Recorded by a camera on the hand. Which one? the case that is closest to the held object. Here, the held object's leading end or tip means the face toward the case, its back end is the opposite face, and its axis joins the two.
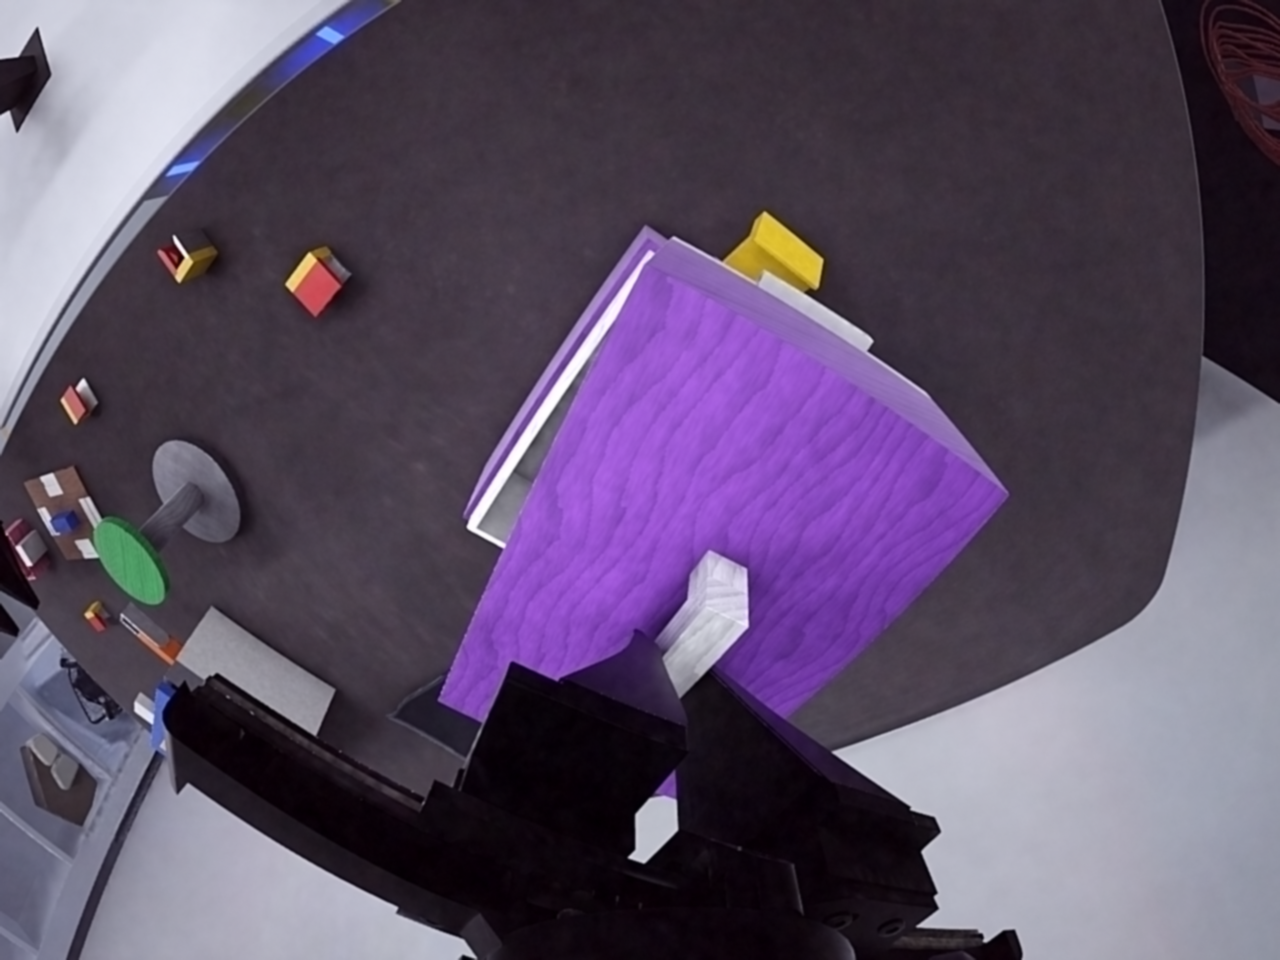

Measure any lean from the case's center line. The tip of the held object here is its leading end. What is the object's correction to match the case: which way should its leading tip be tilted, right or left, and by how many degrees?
Left, 8 degrees
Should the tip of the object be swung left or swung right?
It should be swung left.
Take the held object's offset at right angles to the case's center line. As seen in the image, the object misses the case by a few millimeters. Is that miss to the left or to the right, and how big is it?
To the right, 22.1 mm
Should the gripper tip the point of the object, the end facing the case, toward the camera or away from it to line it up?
Toward the camera
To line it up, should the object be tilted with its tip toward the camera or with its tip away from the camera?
Tilt it 3° with its tip toward the camera.
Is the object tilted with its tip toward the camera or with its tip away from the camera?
It's tilted 3° with its tip away from the camera.
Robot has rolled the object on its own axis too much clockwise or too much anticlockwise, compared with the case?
anticlockwise
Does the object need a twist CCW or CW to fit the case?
It needs an 8° twist CW.
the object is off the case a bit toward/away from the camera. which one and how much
toward, 5.7 mm
